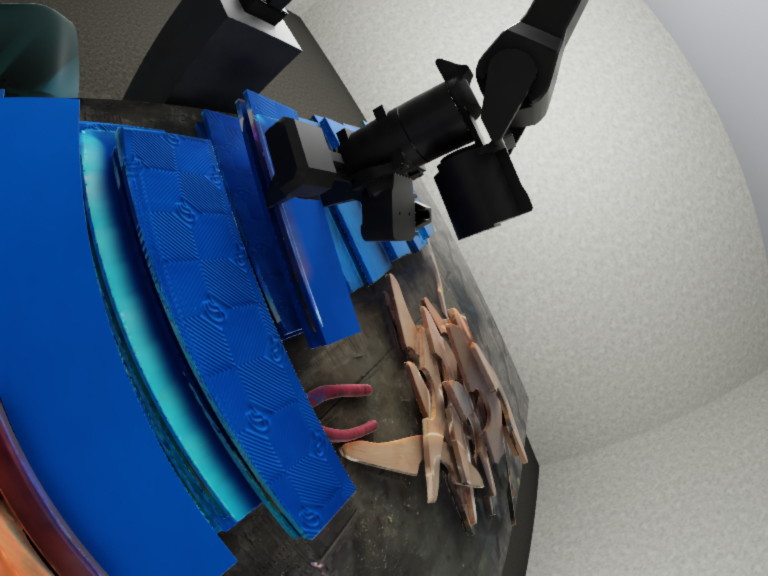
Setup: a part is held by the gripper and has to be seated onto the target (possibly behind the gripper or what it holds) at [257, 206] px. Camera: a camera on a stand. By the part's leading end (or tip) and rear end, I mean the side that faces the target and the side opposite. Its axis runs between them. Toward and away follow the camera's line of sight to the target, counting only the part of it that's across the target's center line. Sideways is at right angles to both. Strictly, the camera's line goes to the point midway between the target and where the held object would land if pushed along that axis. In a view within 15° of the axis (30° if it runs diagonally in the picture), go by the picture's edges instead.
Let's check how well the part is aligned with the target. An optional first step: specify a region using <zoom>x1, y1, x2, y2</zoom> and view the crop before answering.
<zoom>80, 50, 530, 500</zoom>
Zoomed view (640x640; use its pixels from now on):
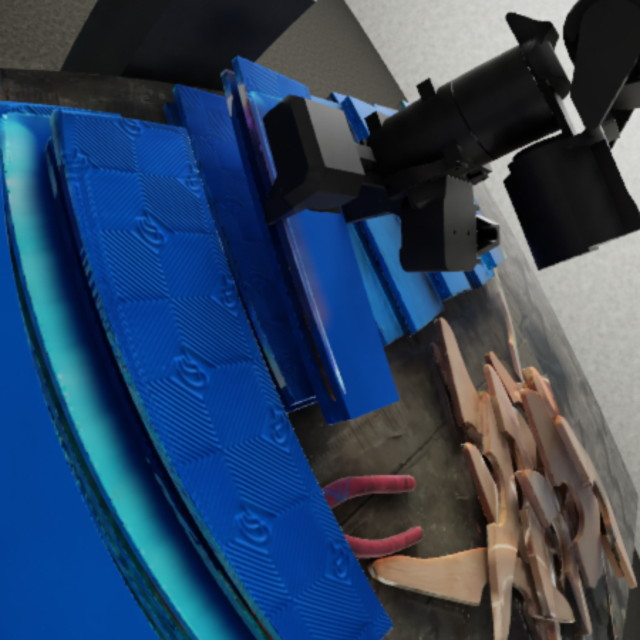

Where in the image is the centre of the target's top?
(252, 221)

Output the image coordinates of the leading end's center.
(290, 234)

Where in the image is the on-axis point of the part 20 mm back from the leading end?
(308, 222)

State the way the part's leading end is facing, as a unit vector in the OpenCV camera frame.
[-0.83, 0.28, 0.49]

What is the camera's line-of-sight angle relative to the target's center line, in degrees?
52°

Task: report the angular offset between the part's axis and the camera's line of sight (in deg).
51°

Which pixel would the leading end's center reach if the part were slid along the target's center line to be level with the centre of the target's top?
(271, 250)

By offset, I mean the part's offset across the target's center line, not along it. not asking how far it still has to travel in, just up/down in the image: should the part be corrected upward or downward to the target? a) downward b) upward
b

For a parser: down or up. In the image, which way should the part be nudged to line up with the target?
up
